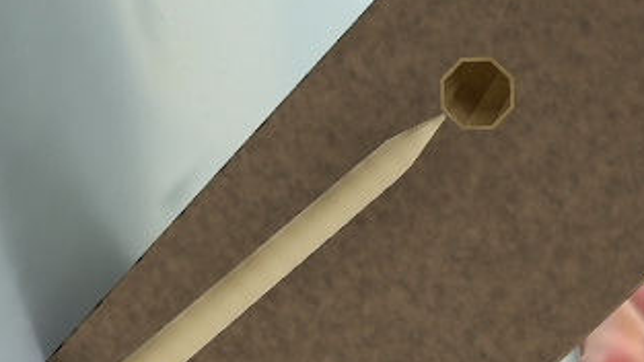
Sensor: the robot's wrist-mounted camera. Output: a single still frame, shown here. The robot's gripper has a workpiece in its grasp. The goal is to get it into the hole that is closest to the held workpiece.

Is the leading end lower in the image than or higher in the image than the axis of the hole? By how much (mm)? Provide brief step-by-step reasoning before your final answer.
Leading end at (443, 116), hole at (477, 93)
Gap along the axis ≈ 15.0 mm
Pushed straight in, it lands at (463, 86)
Its miss has a component of 6.3 px up in the image
Scale that way ≈ 7.93 px/mm
Offset = 6.3 / 7.93 = 0.8 mm
Answer: Higher, 0.8 mm
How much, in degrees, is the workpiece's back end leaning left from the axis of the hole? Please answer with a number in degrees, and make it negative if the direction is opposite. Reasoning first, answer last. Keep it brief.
Leading end at (443, 116)
50 mm back along its center line: (224, 302)
If it were straight, that would be at (360, 237)
The difference has a component of 139.4 px left
At about 9.45 px/mm, that's 139.4 / 9.45 = 14.8 mm
Its back end leans asin(14.8 / 50) = 17° that way, so its leading end points right
Answer: 17
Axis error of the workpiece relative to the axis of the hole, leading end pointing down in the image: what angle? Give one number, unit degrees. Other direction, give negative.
-11
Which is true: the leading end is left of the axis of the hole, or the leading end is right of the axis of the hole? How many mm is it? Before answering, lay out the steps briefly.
Leading end at (443, 116), hole at (477, 93)
Gap along the axis ≈ 15.0 mm
Pushed straight in, it lands at (463, 86)
Its miss has a component of 14.0 px left
Scale that way ≈ 8.06 px/mm
Offset = 14.0 / 8.06 = 1.7 mm
Answer: Left, 1.7 mm
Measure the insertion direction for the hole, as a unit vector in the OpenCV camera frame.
[0.33, -0.41, 0.85]
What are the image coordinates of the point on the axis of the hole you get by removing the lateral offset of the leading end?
(457, 123)
